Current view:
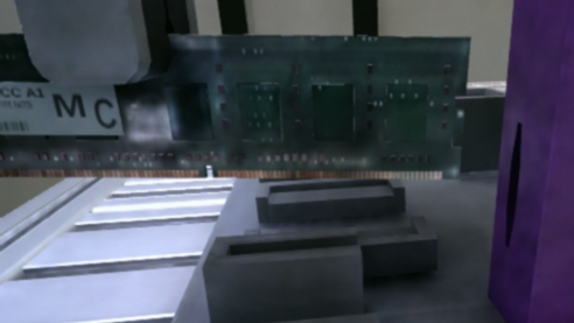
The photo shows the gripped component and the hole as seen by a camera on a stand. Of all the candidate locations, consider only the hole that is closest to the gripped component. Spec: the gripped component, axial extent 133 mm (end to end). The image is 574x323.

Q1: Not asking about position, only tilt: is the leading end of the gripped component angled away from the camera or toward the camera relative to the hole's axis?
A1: Toward

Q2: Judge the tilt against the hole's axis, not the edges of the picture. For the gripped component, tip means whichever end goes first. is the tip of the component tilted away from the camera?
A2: no

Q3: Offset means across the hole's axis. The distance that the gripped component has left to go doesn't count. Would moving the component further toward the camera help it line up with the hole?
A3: No

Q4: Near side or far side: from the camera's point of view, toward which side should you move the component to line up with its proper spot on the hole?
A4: Far side

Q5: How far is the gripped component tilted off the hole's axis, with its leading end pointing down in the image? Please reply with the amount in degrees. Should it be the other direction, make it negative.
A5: 3.8

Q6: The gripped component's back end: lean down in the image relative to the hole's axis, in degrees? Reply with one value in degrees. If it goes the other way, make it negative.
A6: -3.8

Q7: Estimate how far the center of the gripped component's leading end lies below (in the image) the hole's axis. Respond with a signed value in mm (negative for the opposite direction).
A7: -17.3

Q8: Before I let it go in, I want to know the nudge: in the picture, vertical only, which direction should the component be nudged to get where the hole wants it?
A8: Down
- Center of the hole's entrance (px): (513, 188)
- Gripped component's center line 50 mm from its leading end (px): (222, 110)
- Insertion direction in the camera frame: [0.99, -0.08, 0.13]
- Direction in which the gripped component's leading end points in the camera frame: [1.00, 0.00, 0.02]

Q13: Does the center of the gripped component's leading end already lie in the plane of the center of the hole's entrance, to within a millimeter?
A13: No
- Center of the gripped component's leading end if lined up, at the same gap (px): (455, 192)
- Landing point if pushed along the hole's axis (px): (527, 108)
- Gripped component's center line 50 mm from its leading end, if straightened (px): (215, 124)
